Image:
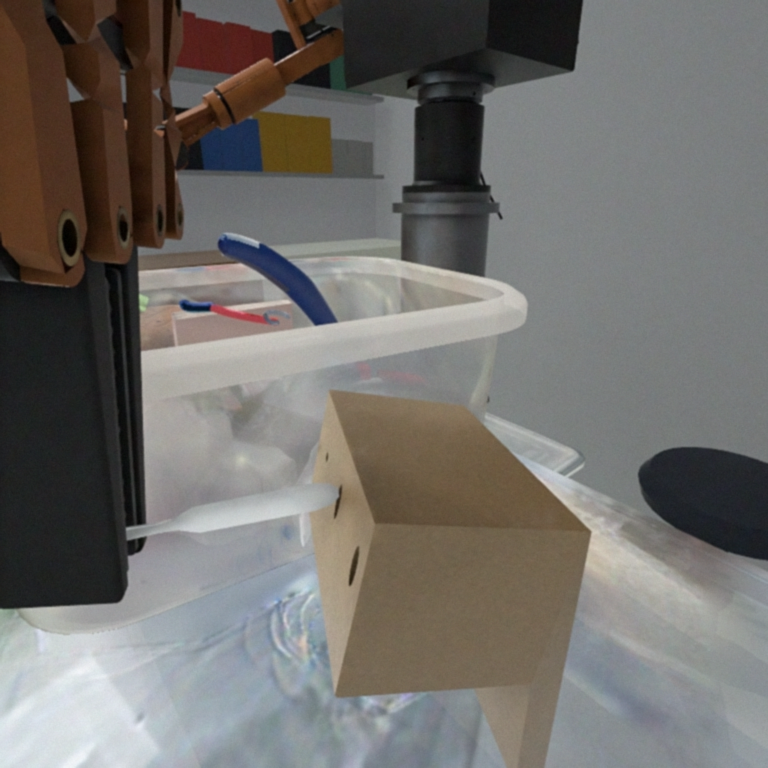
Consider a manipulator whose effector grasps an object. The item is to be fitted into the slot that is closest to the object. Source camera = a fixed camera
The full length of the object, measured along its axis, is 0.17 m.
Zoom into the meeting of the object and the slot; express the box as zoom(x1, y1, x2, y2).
zoom(240, 410, 400, 570)
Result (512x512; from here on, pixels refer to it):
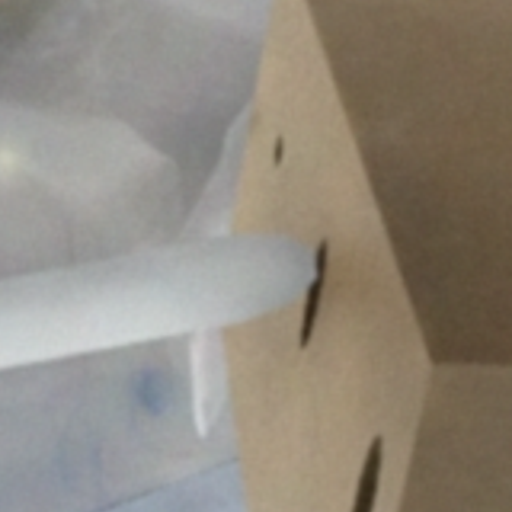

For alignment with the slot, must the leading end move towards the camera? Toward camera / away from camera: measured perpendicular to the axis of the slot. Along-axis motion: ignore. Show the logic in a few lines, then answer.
Leading end at [315, 263], slot at [313, 294]
Gap along the axis ≈ 0.5 mm
Pushed straight in, it lands at [321, 263]
Its miss has a component of 5.9 px towards the camera
Scale that way ≈ 3.02 px/mm
Offset = 5.9 / 3.02 = 2.0 mm
So: No

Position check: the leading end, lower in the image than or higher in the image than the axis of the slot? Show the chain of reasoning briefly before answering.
Leading end at [315, 263], slot at [313, 294]
Gap along the axis ≈ 0.5 mm
Pushed straight in, it lands at [321, 263]
Its miss has a component of 31.3 px up in the image
Scale that way ≈ 14.53 px/mm
Offset = 31.3 / 14.53 = 2.2 mm
So: Higher

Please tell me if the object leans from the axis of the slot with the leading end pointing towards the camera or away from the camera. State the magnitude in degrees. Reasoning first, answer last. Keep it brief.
If it were straight, the object would be seen about 78° from end-on
It's seen about 89° from end-on
Its tail end leans 89 - 78 = 11° away from the camera, so its leading end points towards the camera
So: 11° towards

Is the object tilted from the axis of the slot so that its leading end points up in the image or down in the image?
Up

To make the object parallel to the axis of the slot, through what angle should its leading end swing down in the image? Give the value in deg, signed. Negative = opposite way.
14
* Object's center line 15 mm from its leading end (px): [100, 305]
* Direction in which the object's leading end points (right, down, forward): [0.98, -0.16, 0.15]
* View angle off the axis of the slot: 78°
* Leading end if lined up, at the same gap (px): [307, 293]
